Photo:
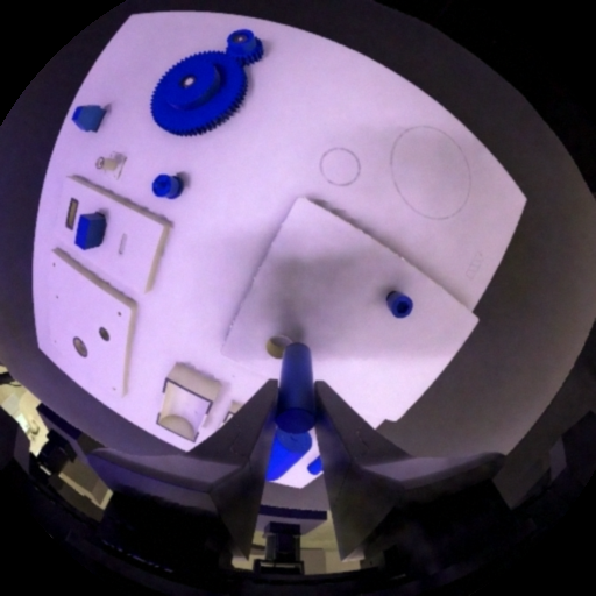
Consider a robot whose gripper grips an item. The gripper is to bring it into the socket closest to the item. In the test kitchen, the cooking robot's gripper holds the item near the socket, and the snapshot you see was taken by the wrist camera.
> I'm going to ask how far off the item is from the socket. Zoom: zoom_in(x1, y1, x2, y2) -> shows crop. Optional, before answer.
zoom_in(220, 290, 390, 460)
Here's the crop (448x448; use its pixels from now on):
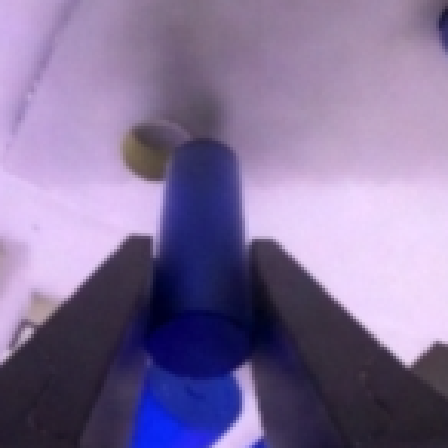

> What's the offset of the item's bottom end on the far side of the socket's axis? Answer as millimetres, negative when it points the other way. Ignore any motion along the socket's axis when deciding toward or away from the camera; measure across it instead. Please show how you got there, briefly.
Leading end at [203, 170], socket at [157, 151]
Gap along the axis ≈ 10.5 mm
Pushed straight in, it lands at [203, 144]
Its miss has a component of 10.0 px closer to the camera
Scale that way ≈ 3.74 px/mm
Offset = 10.0 / 3.74 = 2.7 mm
Answer: -2.7

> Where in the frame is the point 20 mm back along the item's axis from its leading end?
[202, 228]

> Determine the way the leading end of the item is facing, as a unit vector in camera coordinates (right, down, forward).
[0.01, -0.33, 0.94]

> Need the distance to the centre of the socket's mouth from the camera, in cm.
14.4 cm

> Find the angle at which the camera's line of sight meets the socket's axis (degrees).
32
